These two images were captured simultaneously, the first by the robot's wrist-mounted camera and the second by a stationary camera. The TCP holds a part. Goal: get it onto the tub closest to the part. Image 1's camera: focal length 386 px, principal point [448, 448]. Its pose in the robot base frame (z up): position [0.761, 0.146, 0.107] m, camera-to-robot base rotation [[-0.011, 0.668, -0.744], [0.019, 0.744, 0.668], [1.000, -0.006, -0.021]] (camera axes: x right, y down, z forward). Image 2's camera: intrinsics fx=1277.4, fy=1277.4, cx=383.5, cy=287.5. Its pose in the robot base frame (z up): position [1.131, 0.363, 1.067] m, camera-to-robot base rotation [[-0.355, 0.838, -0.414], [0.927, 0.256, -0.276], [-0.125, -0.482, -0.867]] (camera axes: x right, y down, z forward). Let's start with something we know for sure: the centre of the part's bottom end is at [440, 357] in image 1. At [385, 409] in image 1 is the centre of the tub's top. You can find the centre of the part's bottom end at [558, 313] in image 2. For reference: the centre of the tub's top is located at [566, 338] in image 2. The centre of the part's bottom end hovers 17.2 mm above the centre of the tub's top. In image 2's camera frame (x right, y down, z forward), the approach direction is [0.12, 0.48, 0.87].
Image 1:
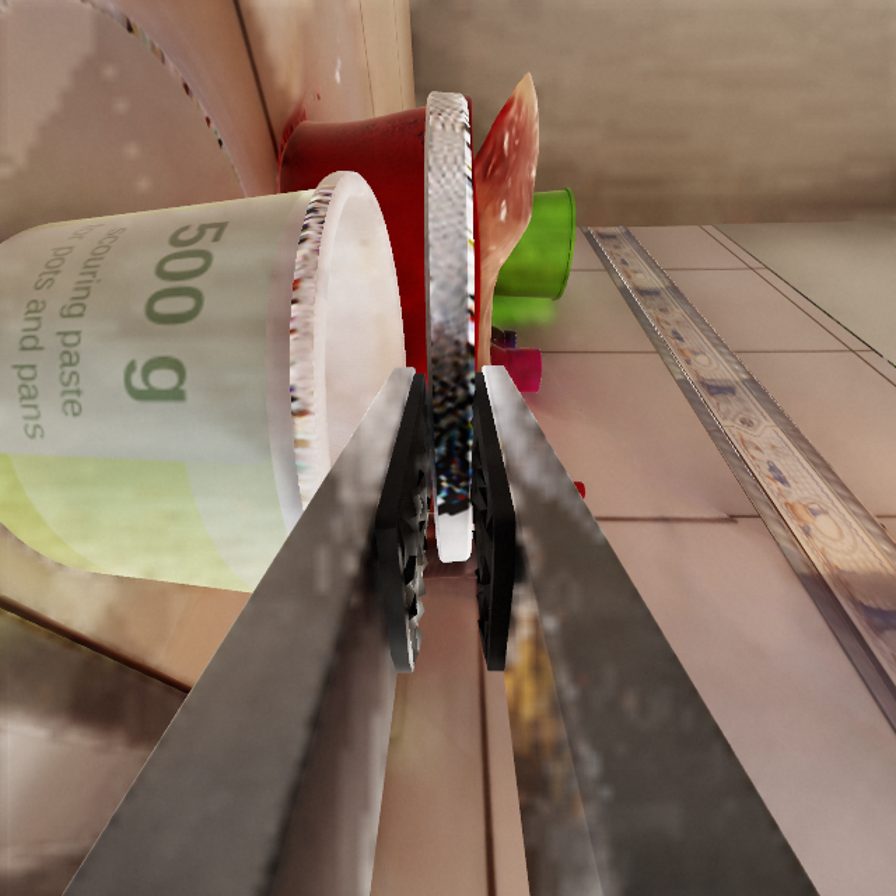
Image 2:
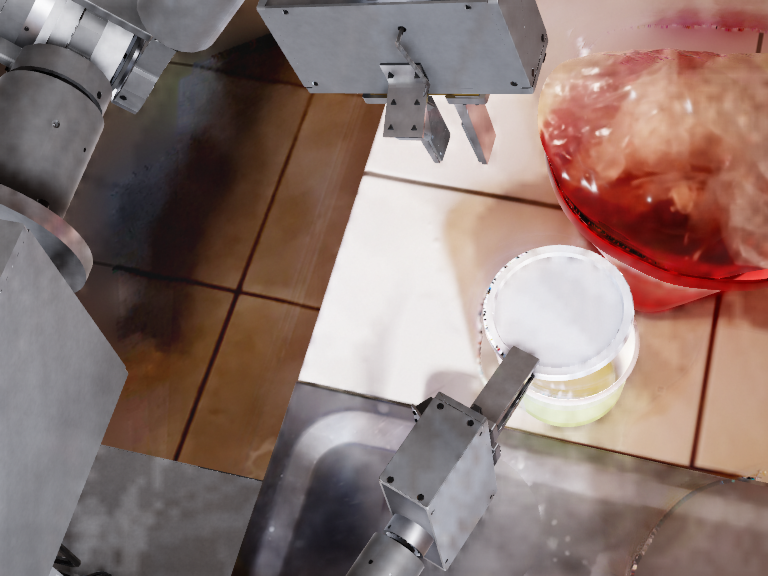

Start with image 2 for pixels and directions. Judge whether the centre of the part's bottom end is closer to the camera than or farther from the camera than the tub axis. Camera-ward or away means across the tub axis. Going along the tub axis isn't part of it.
farther

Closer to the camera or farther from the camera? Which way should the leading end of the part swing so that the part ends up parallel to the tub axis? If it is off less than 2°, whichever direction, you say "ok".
ok

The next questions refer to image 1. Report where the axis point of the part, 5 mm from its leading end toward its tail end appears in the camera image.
[455, 357]

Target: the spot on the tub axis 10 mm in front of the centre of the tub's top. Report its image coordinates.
[417, 408]

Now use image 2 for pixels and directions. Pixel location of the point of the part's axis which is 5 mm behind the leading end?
[558, 310]

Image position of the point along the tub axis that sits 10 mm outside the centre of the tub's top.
[566, 333]

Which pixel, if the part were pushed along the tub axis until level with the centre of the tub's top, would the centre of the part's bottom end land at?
[558, 322]

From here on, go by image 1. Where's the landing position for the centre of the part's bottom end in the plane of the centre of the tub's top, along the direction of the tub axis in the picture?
[386, 358]

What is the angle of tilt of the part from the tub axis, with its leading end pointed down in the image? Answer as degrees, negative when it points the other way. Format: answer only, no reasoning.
1
